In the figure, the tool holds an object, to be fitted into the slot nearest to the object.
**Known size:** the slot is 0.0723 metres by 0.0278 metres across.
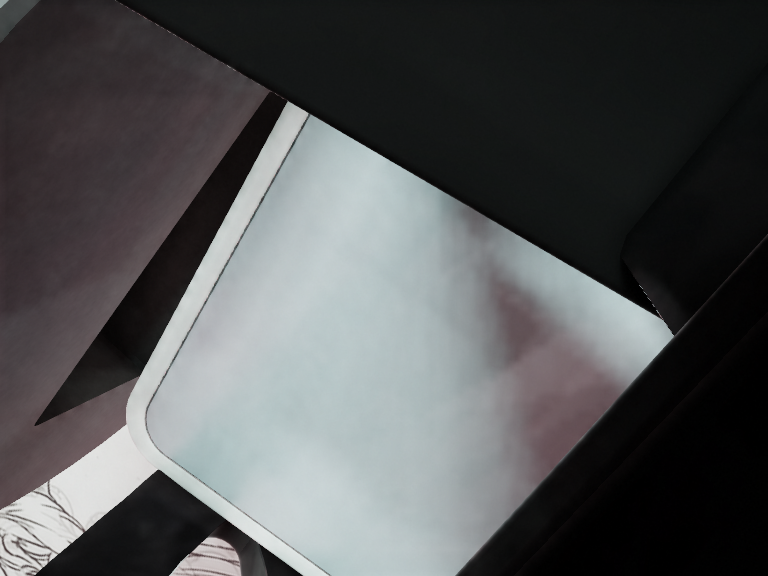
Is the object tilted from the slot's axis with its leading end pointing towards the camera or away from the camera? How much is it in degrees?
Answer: Towards, 1°
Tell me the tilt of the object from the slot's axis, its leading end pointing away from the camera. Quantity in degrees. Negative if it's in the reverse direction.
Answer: -1
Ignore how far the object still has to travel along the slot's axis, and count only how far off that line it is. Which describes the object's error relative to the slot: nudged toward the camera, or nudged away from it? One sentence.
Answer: It's nudged toward the camera.
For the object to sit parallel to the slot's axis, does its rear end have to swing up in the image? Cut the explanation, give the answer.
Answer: No
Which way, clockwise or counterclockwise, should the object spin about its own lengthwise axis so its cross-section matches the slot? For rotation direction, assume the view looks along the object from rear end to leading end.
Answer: Clockwise
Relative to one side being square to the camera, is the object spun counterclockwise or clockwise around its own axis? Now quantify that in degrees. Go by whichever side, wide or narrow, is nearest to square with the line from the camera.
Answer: Counterclockwise, 25°
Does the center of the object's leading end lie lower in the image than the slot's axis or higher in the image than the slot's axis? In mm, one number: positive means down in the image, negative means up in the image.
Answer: -0.2
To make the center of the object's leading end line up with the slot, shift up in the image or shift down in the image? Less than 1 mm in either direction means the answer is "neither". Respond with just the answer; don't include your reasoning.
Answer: neither
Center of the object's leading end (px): (249, 221)
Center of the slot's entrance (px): (232, 208)
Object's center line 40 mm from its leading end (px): (499, 398)
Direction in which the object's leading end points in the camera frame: [-0.82, -0.57, 0.06]
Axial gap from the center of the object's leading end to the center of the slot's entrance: 3.4 mm
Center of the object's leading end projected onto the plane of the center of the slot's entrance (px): (230, 205)
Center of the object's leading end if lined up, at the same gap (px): (251, 224)
